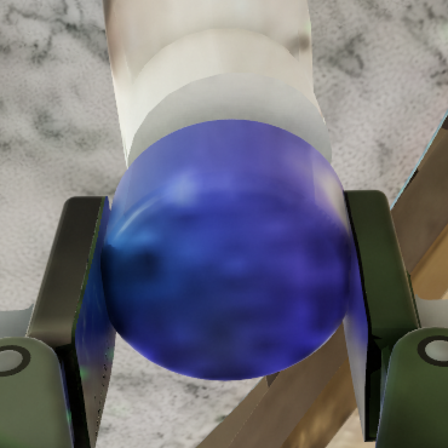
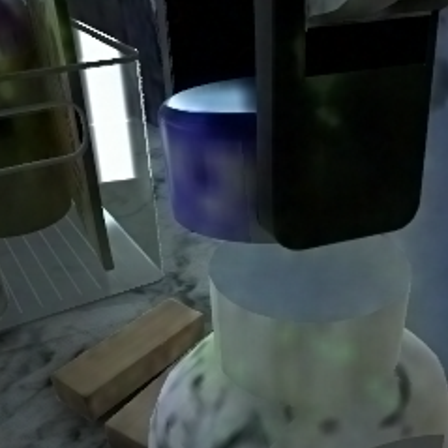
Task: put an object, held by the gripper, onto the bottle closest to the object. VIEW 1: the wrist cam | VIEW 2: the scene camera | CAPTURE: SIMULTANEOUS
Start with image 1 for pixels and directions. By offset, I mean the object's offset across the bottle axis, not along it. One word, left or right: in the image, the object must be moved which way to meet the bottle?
right
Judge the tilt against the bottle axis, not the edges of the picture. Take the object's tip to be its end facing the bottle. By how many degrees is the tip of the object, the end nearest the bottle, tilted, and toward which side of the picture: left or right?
8° to the right
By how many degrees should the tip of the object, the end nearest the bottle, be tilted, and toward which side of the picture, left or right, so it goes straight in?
8° to the left
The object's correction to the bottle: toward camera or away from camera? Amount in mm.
Toward camera, 2.7 mm.
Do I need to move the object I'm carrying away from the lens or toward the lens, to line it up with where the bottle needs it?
I need to move it toward the lens.
